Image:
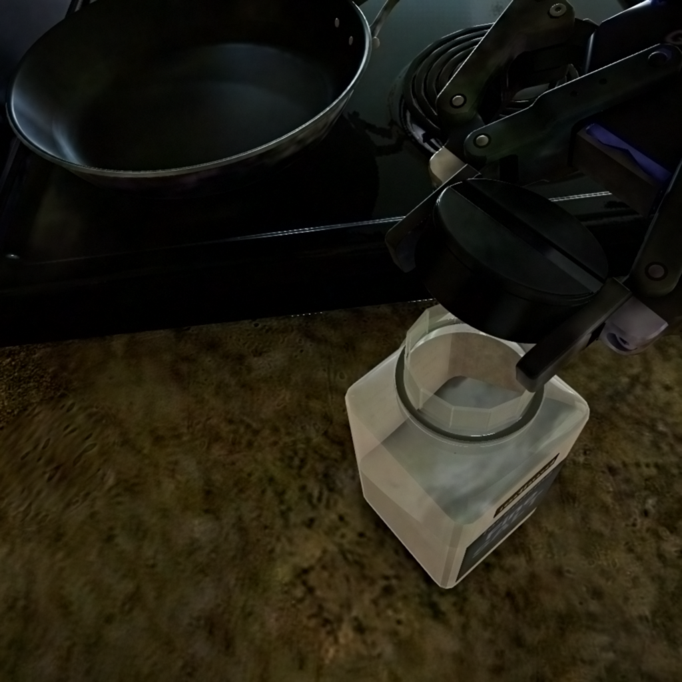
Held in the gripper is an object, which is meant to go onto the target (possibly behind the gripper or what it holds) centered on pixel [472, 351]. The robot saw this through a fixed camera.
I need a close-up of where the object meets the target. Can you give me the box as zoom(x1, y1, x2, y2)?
zoom(352, 130, 682, 460)
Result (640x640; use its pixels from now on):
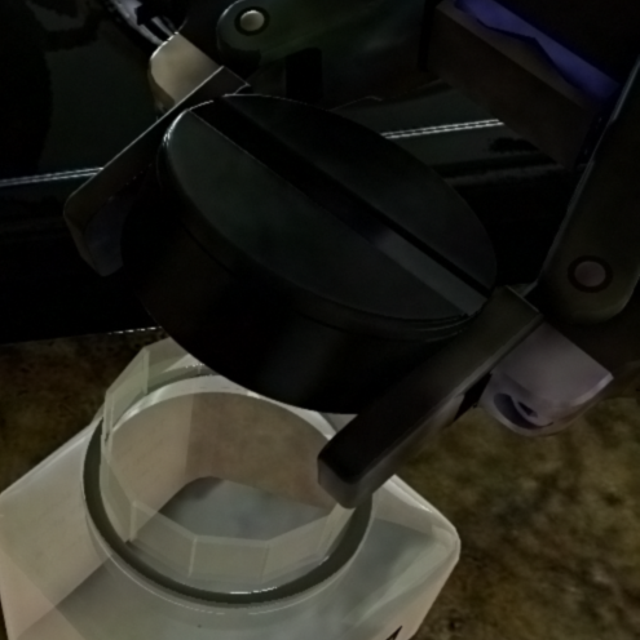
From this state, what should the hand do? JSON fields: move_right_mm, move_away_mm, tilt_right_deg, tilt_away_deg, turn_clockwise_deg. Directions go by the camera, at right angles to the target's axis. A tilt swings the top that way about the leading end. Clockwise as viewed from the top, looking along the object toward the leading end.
{"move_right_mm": -2.8, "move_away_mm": -10.2, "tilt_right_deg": -18, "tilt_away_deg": -14, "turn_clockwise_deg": 0}
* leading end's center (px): (276, 289)
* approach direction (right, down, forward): [0.10, 0.56, 0.83]
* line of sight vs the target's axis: 33 degrees
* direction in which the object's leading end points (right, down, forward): [-0.26, 0.65, 0.71]
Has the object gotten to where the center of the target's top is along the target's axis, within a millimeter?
no
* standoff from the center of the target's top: 28.0 mm
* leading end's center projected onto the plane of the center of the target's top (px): (257, 386)
